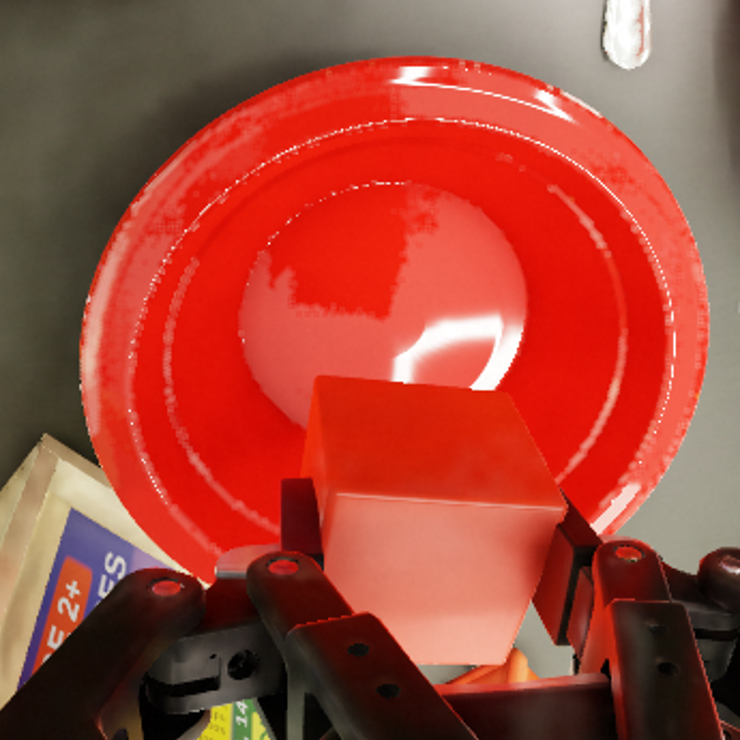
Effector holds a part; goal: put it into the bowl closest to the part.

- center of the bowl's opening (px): (413, 404)
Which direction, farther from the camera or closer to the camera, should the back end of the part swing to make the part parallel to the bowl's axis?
farther
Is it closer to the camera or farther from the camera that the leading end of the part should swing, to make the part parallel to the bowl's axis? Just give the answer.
closer
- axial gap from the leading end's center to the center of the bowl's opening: 20 mm
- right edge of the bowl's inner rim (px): (668, 327)
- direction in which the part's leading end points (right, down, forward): [0.01, -0.51, 0.86]
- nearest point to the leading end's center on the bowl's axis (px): (427, 448)
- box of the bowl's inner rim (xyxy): [133, 123, 668, 602]
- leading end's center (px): (397, 462)
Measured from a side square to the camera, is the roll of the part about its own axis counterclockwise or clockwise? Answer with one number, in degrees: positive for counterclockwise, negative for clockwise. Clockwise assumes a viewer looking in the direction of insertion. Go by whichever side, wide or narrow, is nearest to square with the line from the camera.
-22.8
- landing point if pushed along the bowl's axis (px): (385, 417)
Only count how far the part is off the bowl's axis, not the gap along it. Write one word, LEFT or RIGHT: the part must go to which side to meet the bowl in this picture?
RIGHT
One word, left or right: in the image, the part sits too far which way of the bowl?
left
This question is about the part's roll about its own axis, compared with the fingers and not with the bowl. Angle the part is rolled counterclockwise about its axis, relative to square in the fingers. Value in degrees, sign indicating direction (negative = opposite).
-6.2
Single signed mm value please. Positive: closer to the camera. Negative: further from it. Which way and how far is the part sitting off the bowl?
-2
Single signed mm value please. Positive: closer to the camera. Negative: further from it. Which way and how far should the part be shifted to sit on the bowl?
2
